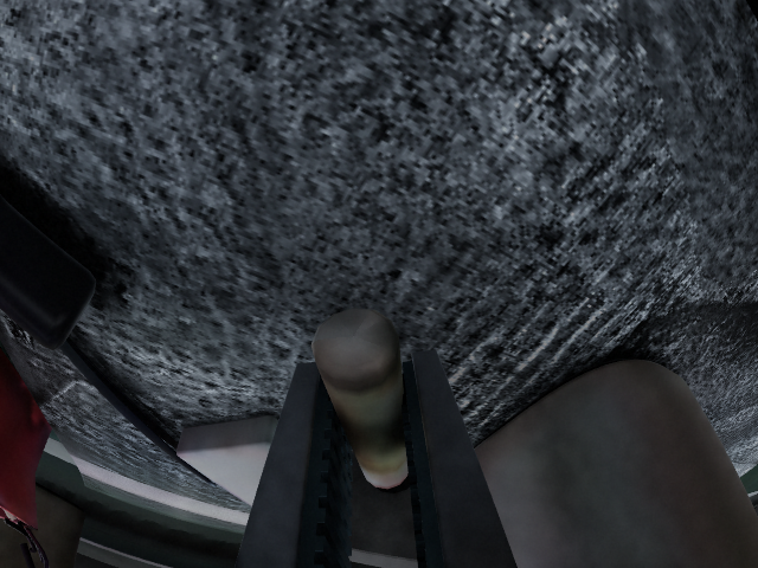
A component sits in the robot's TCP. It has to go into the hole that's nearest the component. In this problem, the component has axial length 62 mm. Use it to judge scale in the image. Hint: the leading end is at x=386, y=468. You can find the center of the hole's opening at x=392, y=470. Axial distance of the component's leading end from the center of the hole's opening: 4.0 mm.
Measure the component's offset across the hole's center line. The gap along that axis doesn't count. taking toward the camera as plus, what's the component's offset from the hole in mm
+0.6 mm
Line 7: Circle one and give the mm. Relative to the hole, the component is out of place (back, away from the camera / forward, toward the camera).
Forward, toward the camera, 0.6 mm
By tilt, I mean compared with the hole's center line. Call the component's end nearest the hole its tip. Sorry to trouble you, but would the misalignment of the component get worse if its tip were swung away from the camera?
Yes
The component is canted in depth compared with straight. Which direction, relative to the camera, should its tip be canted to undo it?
Toward the camera
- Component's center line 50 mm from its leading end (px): x=363, y=378
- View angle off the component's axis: 18°
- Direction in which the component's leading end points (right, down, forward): [0.09, 0.69, 0.71]
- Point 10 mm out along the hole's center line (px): x=390, y=456
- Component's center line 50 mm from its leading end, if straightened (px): x=363, y=350
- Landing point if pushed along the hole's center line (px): x=387, y=473
